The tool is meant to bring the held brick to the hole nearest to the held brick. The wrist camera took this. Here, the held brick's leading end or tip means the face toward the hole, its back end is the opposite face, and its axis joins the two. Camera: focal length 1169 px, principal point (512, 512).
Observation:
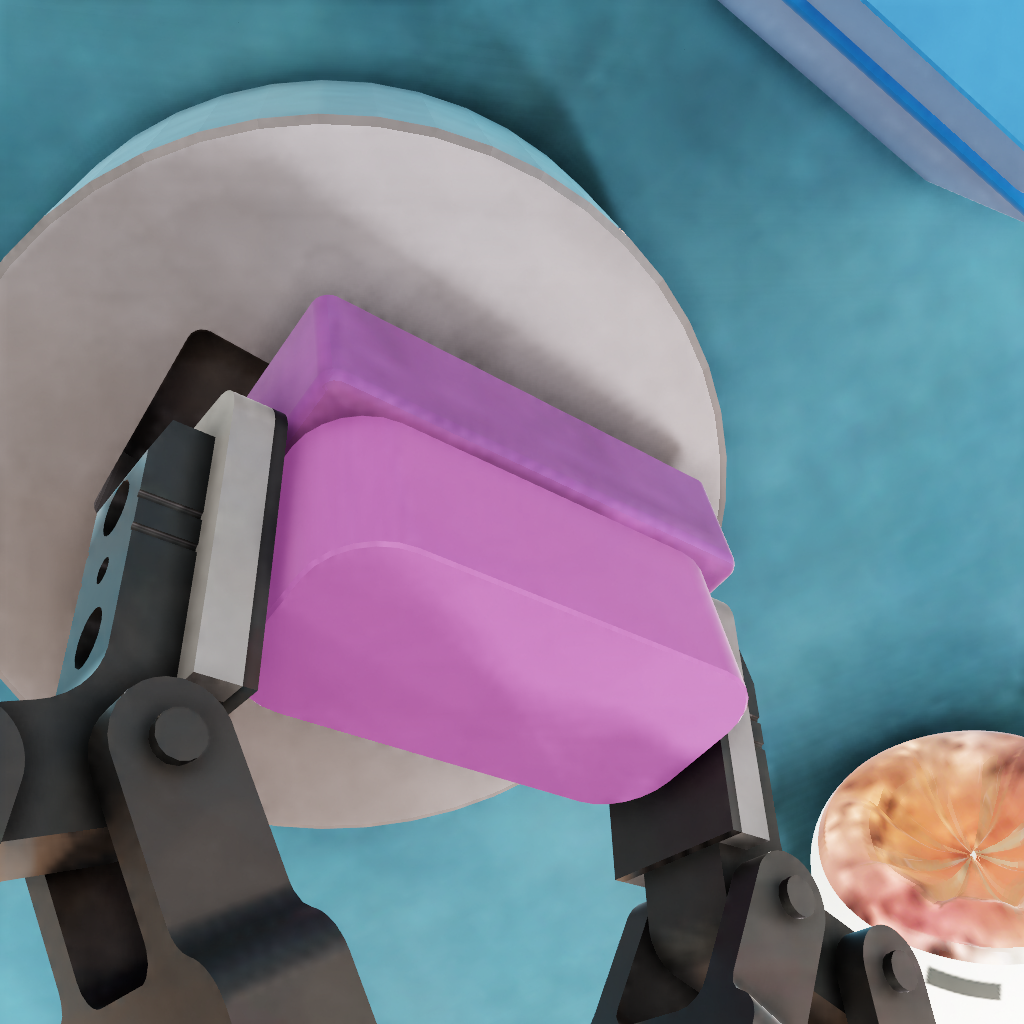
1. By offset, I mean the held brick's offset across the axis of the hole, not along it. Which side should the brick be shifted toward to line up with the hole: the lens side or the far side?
the far side

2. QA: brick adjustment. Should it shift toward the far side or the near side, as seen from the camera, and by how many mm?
Far side, 10.3 mm

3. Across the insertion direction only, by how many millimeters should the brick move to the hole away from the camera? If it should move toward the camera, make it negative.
+10.3 mm

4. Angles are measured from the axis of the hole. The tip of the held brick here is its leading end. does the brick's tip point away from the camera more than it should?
no

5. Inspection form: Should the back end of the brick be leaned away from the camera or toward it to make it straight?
The back end should be leaned 17° toward the camera.

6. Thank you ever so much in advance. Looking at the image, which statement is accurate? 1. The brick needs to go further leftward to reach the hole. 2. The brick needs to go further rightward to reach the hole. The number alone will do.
1

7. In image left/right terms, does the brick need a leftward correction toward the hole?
Yes
